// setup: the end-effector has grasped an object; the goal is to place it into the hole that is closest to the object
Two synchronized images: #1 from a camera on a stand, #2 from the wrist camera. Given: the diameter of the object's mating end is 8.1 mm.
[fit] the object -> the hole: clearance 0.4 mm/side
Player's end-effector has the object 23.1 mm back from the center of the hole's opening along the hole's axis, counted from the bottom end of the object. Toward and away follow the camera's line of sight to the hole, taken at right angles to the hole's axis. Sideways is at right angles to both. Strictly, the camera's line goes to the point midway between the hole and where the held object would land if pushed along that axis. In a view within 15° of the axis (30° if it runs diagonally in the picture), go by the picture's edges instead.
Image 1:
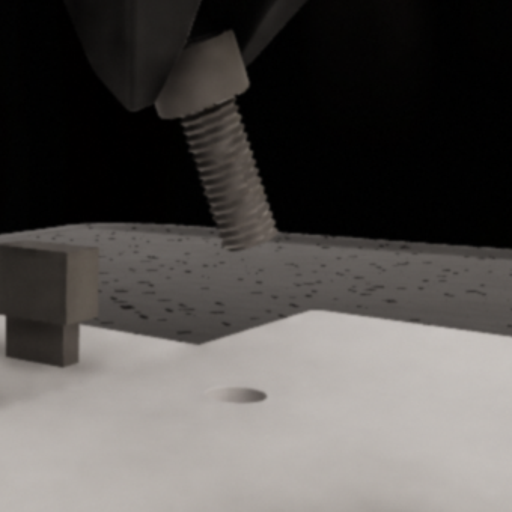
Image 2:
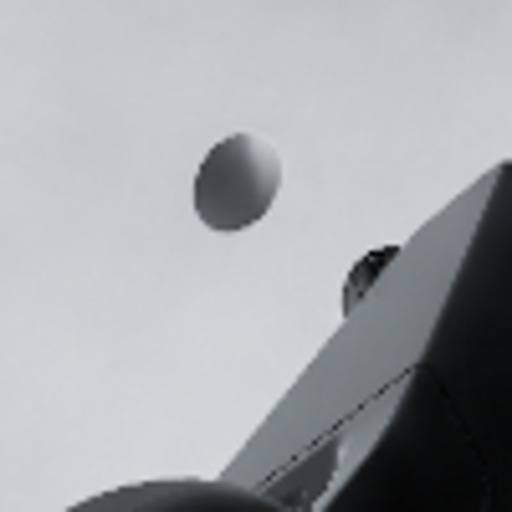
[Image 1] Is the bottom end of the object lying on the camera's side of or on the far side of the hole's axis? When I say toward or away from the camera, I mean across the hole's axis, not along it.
Camera's side
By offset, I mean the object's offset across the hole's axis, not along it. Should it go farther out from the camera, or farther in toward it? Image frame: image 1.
Farther out from the camera, 1.3 mm.
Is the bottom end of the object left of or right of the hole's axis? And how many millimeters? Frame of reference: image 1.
0.9 mm right
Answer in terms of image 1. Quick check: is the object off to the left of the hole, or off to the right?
It's off to the right.
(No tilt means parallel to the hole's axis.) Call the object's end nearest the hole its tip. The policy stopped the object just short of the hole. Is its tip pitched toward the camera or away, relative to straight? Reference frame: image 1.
Its tip is pitched away from the camera.
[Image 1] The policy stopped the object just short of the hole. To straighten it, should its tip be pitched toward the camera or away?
Its tip should be pitched toward the camera.
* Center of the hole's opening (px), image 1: [235, 393]
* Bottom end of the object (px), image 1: [250, 240]
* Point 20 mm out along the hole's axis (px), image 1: [242, 260]
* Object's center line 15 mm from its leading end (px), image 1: [217, 139]
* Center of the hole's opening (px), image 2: [238, 183]
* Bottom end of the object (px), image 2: [386, 296]
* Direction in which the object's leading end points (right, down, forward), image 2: [-0.38, 0.00, 0.92]
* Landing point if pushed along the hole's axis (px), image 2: [228, 198]
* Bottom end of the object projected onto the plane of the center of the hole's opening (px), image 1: [241, 396]
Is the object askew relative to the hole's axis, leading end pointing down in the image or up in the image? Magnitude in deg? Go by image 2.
4° down
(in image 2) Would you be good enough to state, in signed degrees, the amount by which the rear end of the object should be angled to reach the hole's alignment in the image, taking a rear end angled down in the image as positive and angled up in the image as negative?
+4°
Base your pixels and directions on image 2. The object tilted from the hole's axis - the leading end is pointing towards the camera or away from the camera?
Away
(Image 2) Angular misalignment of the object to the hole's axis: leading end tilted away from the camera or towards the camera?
Away
